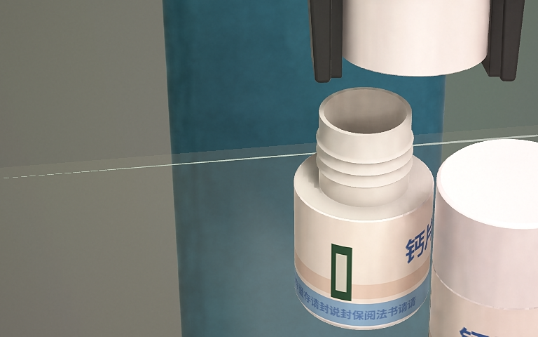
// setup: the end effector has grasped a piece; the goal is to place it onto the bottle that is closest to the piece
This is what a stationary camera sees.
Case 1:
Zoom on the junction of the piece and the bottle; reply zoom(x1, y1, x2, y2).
zoom(208, 0, 538, 330)
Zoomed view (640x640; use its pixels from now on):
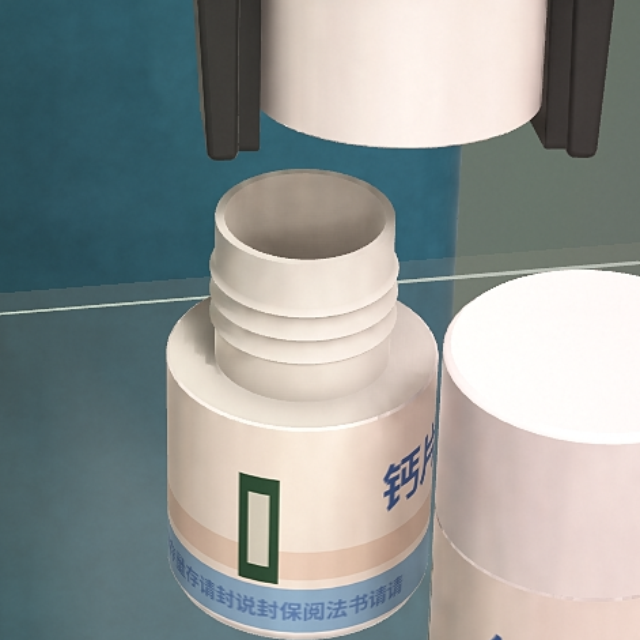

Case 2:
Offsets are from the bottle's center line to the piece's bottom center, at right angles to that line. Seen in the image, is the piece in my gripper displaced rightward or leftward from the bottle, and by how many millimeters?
Rightward, 12.4 mm

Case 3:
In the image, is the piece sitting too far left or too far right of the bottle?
Right

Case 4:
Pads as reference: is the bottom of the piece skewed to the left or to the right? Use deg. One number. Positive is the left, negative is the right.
0

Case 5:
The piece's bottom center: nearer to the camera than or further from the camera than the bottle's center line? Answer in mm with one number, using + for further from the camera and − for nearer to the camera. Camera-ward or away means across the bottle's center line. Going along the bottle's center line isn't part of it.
-1.0

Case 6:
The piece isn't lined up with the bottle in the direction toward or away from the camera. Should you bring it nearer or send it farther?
Farther

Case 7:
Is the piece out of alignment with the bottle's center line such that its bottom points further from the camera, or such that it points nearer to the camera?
nearer

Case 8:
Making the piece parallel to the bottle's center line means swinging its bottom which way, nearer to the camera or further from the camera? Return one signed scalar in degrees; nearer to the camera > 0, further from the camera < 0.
-9

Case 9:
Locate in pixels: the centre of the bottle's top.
(305, 215)

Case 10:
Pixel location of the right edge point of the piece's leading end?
(541, 100)

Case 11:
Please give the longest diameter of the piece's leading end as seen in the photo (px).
288

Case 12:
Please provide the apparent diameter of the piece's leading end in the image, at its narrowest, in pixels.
101

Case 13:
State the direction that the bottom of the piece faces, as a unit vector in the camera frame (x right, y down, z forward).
[0.00, 0.91, 0.42]

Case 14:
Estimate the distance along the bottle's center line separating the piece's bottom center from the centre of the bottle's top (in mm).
20.7

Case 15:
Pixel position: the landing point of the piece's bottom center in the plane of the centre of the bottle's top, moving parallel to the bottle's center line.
(391, 221)

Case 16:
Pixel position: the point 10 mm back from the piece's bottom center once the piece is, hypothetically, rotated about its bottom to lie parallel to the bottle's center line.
(399, 33)

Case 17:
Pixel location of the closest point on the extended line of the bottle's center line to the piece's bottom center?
(307, 90)
